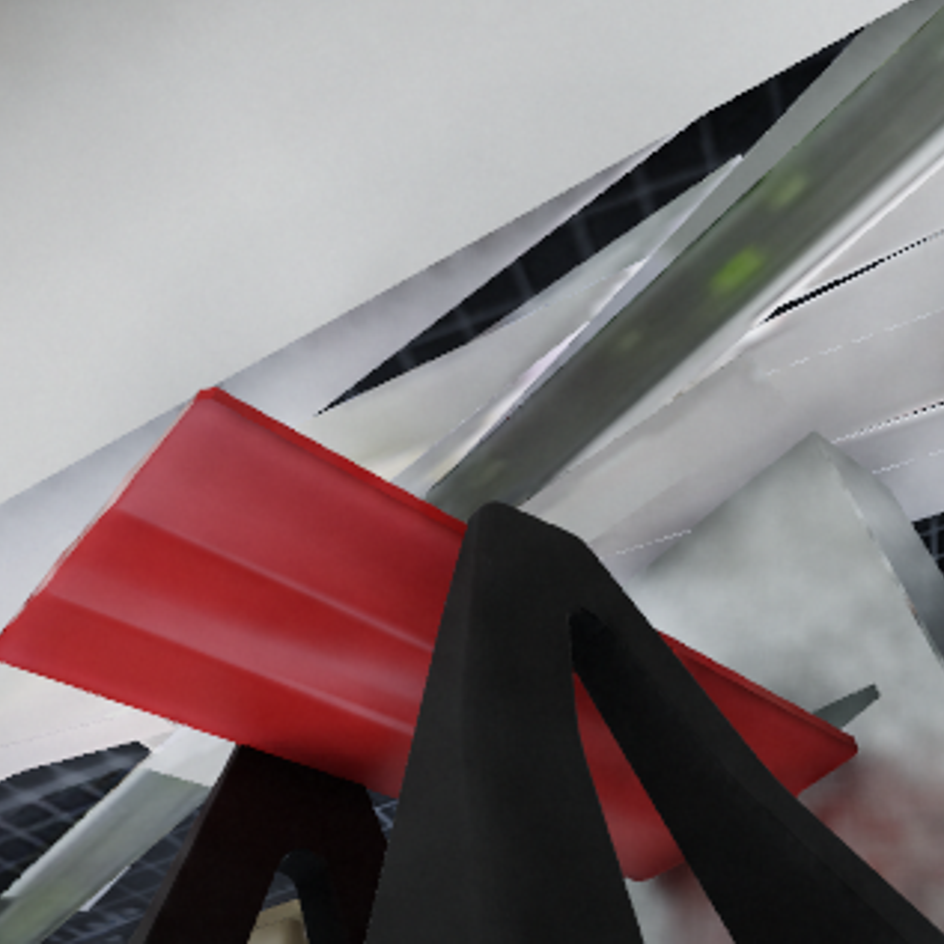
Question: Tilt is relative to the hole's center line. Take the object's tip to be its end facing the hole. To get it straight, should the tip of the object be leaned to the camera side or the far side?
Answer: Lean it 5° to the far side.
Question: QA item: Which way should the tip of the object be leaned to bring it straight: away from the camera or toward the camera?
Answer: The tip should be leaned 5° away from the camera.
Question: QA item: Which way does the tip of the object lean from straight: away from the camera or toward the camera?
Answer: The tip leans 5° toward the camera.
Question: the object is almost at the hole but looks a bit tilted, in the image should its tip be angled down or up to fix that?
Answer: its tip should be angled up.
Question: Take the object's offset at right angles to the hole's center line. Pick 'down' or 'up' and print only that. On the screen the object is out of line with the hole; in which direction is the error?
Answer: down
